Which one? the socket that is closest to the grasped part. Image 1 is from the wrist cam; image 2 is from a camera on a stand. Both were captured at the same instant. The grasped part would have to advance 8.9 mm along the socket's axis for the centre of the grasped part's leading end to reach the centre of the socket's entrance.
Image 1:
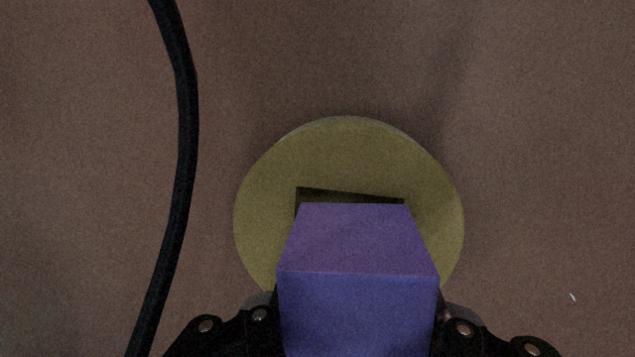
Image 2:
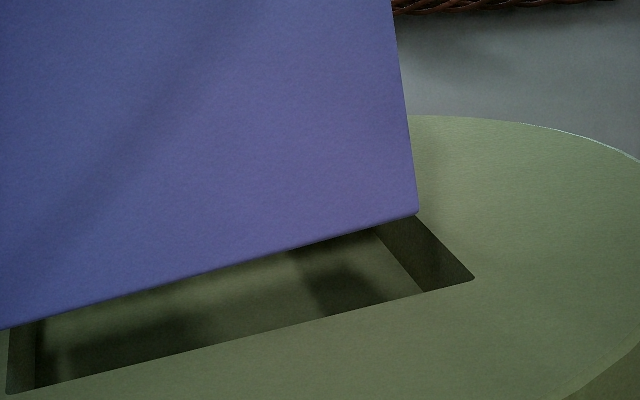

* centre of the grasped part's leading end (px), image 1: (352, 247)
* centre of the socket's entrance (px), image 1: (343, 239)
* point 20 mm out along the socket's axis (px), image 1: (342, 258)
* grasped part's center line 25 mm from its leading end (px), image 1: (352, 275)
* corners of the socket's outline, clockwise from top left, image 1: (296, 185), (404, 198), (385, 287), (290, 273)
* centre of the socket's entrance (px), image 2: (215, 253)
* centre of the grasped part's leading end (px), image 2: (170, 210)
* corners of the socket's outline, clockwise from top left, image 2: (17, 233), (357, 156), (477, 279), (4, 396)
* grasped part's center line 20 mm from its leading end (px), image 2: (144, 88)
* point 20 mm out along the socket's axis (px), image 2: (191, 135)
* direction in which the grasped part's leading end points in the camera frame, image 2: [0.16, 0.93, 0.33]
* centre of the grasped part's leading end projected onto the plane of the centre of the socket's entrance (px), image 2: (181, 262)
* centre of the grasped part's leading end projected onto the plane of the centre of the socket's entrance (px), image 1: (352, 239)
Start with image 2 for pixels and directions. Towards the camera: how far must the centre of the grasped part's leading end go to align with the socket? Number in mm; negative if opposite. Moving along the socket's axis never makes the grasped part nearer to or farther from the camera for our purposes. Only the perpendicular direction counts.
-0.8
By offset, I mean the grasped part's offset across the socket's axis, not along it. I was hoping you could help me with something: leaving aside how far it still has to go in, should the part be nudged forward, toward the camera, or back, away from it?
back
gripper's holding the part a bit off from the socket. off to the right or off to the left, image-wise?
to the left
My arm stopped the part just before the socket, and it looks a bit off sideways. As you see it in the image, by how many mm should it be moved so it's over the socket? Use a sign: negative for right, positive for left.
-5.5 mm
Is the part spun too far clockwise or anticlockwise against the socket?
anticlockwise
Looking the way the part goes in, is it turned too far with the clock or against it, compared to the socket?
Against it
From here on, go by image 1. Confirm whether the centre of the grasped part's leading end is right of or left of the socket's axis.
right
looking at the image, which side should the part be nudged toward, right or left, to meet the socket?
left
